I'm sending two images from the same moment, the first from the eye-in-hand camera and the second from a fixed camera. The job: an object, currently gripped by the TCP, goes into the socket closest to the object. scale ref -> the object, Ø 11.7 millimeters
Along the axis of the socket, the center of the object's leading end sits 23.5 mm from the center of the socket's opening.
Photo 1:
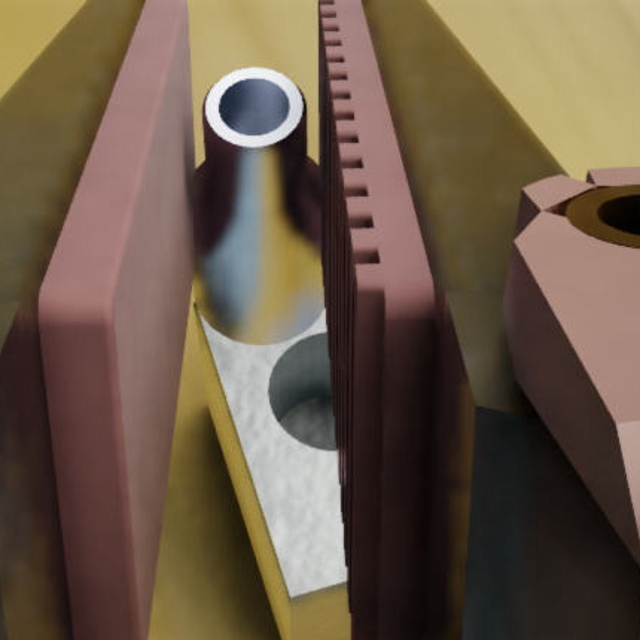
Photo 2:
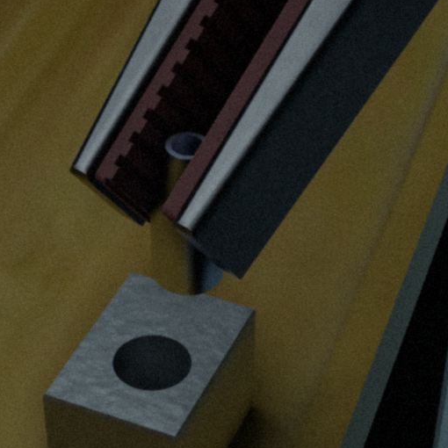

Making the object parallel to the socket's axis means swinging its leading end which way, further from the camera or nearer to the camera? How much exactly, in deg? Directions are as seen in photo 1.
Nearer, 0.6°

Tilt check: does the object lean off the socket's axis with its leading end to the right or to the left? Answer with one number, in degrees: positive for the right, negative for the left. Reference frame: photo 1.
-0.3

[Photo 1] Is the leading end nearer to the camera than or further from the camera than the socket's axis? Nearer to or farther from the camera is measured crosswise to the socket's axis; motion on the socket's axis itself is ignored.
Nearer

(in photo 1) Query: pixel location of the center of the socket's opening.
[334, 390]

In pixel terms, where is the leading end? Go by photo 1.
[261, 287]

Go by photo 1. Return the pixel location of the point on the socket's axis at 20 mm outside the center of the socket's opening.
[339, 289]

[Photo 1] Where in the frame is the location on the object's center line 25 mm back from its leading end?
[254, 106]

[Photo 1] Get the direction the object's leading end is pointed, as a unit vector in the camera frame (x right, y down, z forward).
[0.04, 0.41, 0.91]

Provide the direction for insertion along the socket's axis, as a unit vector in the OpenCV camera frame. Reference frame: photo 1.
[0.05, 0.42, 0.90]

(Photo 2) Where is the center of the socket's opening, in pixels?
[152, 362]

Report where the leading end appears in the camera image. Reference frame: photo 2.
[188, 272]

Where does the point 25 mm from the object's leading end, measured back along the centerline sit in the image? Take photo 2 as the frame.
[187, 145]

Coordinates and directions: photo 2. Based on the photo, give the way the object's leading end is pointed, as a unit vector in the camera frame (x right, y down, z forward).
[-0.05, 0.66, 0.75]

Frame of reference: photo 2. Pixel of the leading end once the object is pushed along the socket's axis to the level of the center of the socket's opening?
[189, 375]

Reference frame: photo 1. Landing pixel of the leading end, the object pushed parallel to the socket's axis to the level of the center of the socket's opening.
[267, 406]

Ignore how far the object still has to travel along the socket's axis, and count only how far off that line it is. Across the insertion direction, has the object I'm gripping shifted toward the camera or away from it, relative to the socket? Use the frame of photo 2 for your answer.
It has shifted toward the camera.

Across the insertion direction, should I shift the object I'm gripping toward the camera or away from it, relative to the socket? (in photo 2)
I should shift it away from the camera.

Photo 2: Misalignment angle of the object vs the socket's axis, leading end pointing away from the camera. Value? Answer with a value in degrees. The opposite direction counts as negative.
-0.7
